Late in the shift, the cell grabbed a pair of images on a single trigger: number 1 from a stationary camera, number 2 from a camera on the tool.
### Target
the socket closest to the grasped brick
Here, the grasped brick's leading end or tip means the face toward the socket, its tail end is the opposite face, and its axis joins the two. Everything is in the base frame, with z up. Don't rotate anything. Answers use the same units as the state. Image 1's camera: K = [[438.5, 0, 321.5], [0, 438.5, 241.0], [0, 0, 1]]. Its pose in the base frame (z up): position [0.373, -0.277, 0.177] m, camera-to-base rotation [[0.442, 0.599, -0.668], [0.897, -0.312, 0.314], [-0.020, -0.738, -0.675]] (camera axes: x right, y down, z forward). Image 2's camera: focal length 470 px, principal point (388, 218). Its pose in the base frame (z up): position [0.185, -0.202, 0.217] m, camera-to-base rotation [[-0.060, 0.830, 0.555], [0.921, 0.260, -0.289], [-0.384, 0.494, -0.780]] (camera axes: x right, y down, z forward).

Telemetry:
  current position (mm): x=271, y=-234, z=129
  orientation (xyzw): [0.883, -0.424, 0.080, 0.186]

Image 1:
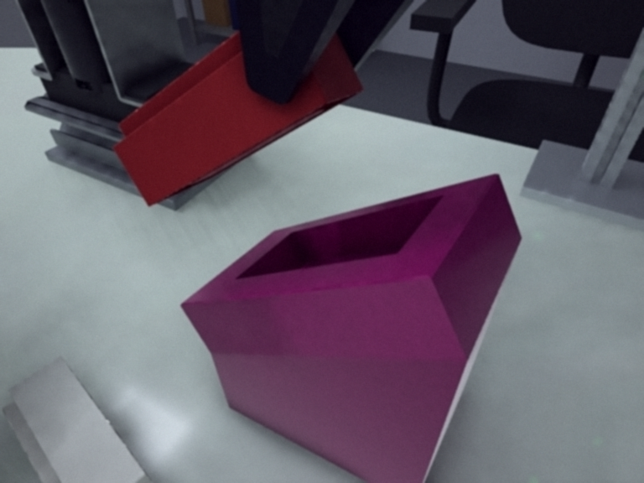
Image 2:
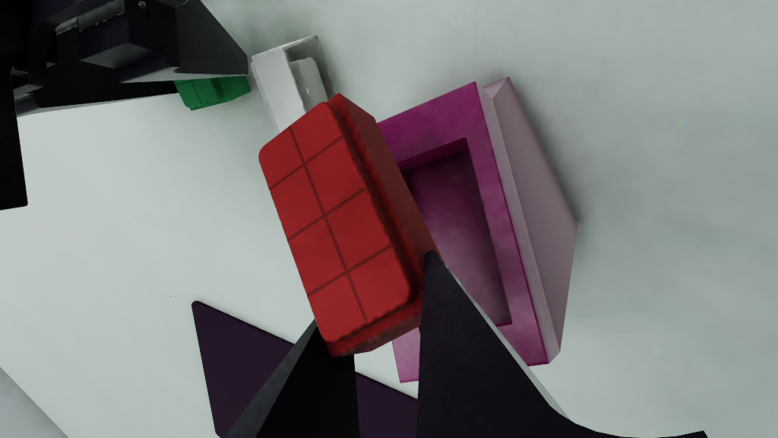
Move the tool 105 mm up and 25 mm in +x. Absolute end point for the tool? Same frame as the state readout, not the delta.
x=296, y=-234, z=234
